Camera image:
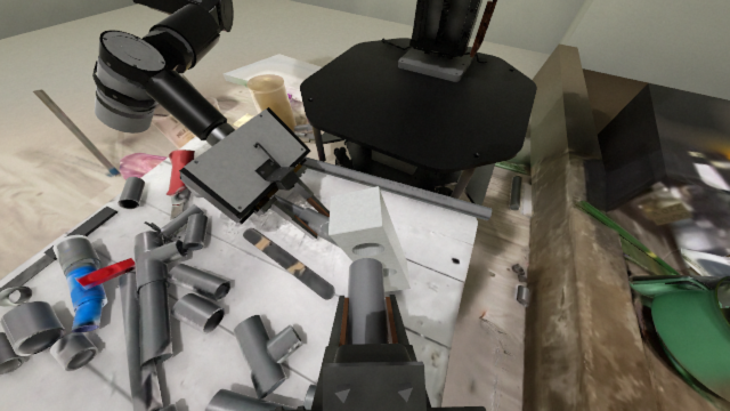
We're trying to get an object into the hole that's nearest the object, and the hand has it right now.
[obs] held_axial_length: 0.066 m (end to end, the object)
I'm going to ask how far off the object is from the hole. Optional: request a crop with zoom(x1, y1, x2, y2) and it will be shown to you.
zoom(250, 210, 420, 380)
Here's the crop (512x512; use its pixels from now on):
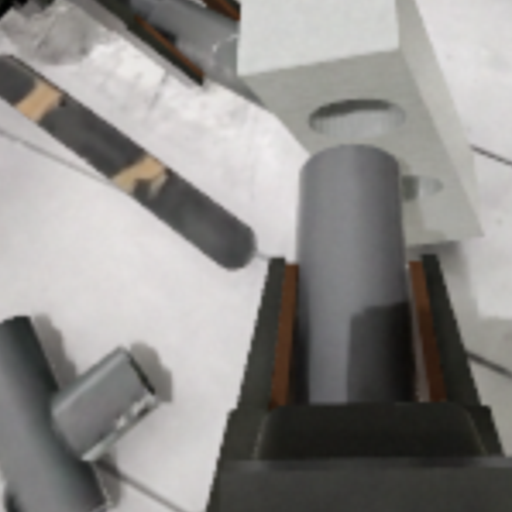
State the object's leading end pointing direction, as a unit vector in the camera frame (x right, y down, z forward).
[-0.02, -0.63, 0.78]
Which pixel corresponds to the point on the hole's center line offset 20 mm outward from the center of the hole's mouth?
[360, 186]
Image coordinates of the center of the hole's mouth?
[357, 119]
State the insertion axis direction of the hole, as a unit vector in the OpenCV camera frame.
[-0.04, -0.81, 0.58]
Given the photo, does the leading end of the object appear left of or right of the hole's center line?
left
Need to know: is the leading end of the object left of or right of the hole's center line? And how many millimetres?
left, 2.7 mm
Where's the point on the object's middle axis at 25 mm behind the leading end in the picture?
[352, 258]
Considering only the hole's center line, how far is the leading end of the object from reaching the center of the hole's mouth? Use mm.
17.6 mm
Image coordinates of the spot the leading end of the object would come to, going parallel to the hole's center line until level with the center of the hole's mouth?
[347, 115]
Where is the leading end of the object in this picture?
[350, 174]
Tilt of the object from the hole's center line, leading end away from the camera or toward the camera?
away
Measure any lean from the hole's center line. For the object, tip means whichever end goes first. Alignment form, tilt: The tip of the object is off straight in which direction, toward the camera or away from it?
The tip is off straight by 15° away from the camera.
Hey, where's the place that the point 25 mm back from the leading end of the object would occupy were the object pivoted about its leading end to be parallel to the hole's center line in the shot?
[353, 269]
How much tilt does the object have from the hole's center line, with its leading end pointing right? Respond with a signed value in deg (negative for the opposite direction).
0
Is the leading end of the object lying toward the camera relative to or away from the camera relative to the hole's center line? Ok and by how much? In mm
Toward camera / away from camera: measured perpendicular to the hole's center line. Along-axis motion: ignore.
Unclear from this view: probably between 11.0 mm toward and 0.0 mm. I'd look again from closer, or from another side.
